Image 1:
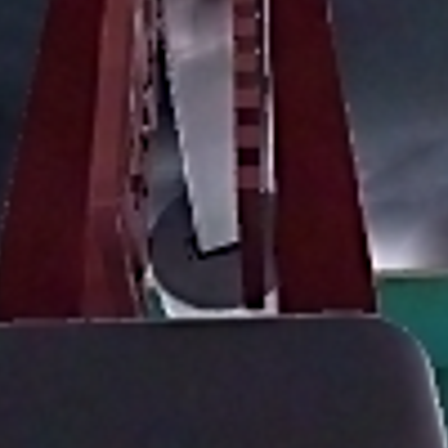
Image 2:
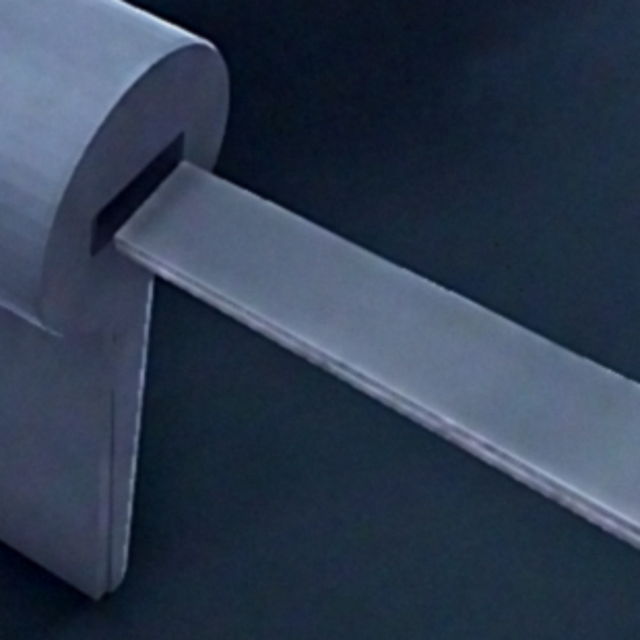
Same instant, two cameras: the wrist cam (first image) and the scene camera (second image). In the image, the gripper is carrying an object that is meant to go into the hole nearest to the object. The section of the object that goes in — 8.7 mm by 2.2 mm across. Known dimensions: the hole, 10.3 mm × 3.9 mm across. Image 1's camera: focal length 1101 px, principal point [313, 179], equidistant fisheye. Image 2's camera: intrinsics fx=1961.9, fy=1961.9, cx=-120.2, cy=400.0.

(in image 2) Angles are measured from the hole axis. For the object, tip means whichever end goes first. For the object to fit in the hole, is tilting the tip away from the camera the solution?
No
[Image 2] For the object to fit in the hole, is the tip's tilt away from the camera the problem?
Yes
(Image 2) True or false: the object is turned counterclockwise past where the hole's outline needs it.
True
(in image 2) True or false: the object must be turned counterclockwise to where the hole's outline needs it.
False
